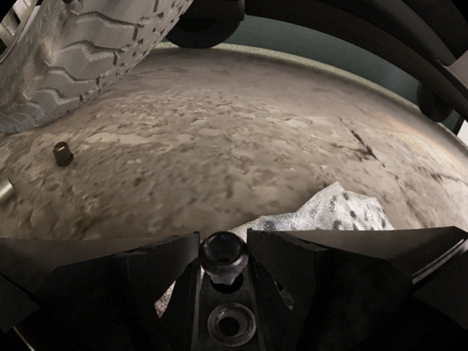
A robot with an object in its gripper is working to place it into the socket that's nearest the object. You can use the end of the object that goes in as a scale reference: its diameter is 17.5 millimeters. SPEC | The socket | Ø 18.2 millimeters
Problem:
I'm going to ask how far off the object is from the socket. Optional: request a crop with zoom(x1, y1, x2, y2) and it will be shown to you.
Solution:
zoom(170, 220, 270, 320)
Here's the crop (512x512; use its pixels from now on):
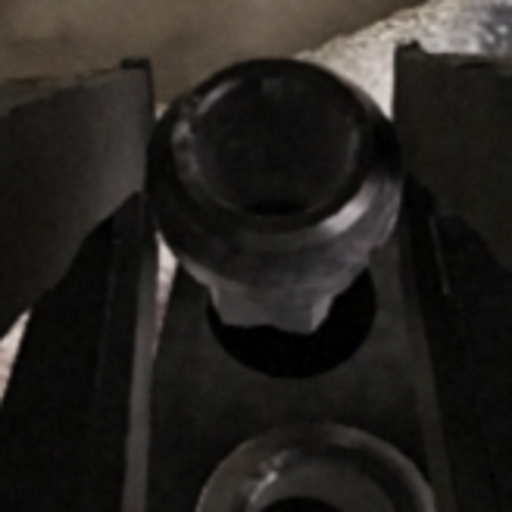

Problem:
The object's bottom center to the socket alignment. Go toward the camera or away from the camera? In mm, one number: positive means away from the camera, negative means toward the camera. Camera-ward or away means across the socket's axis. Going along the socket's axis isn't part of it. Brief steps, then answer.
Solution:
Bottom at [276, 262], socket at [290, 298]
Gap along the axis ≈ 5.6 mm
Pushed straight in, it lands at [272, 279]
Its miss has a component of 14.3 px away from the camera
Scale that way ≈ 8.44 px/mm
Offset = 14.3 / 8.44 = 1.7 mm
=> -1.7

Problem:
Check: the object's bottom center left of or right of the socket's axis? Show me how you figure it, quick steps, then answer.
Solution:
Bottom at [276, 262], socket at [290, 298]
Gap along the axis ≈ 5.6 mm
Pushed straight in, it lands at [272, 279]
Its miss has a component of 21.8 px left
Scale that way ≈ 9.36 px/mm
Offset = 21.8 / 9.36 = 2.3 mm
=> left

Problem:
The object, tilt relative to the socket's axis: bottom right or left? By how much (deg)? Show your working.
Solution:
Bottom at [276, 262]
20 mm back along its center line: [274, 184]
If it were straight, that would be at [293, 183]
The difference has a component of 17.9 px left
At about 11.68 px/mm, that's 17.9 / 11.68 = 1.5 mm
Its rear end leans asin(1.5 / 20) = 4° that way, so its bottom points right
=> 4 degrees right
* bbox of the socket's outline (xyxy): [203, 222, 376, 378]
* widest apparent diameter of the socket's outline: 173 px
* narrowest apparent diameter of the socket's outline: 154 px
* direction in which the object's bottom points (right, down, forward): [-0.04, 0.75, 0.66]
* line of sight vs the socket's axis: 19 degrees
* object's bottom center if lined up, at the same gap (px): [294, 282]
